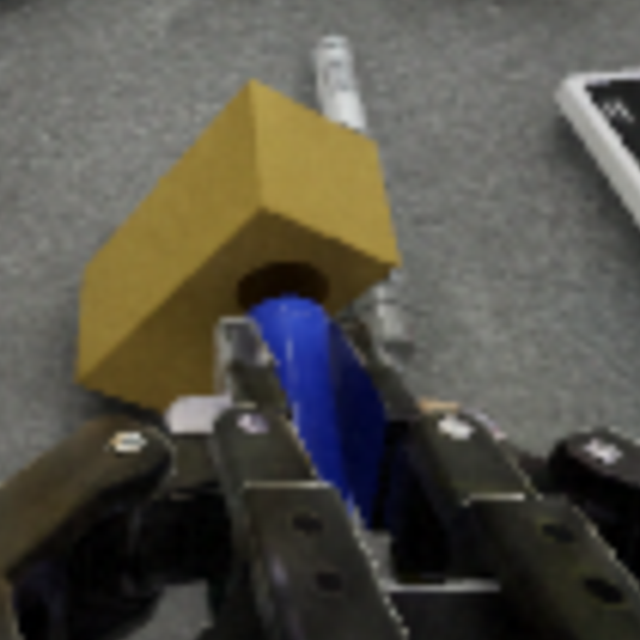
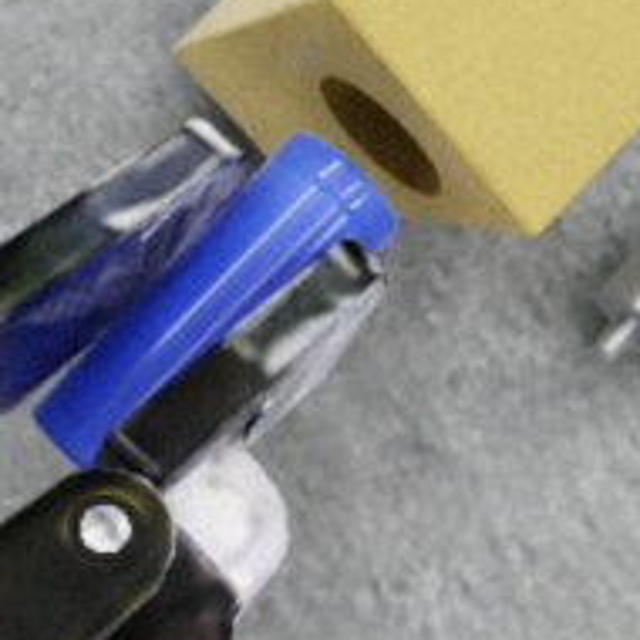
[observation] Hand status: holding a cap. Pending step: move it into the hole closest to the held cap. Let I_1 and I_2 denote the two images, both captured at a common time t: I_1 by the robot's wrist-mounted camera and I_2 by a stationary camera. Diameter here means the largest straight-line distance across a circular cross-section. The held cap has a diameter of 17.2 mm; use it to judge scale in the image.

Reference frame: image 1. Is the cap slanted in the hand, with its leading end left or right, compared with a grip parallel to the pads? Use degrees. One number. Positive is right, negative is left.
0
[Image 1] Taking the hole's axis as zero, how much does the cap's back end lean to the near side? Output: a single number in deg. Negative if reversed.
1
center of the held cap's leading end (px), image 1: (284, 320)
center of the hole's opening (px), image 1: (281, 291)
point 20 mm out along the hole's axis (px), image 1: (290, 374)
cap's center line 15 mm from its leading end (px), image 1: (291, 383)
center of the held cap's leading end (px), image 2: (347, 180)
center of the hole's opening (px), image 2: (379, 137)
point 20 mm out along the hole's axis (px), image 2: (262, 257)
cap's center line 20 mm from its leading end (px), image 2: (231, 301)
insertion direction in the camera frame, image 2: [0.69, -0.71, 0.12]
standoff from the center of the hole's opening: 0.0060 m
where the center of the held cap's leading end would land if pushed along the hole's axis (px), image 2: (381, 144)
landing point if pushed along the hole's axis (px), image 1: (282, 297)
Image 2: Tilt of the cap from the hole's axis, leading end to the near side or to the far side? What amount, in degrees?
1° to the far side
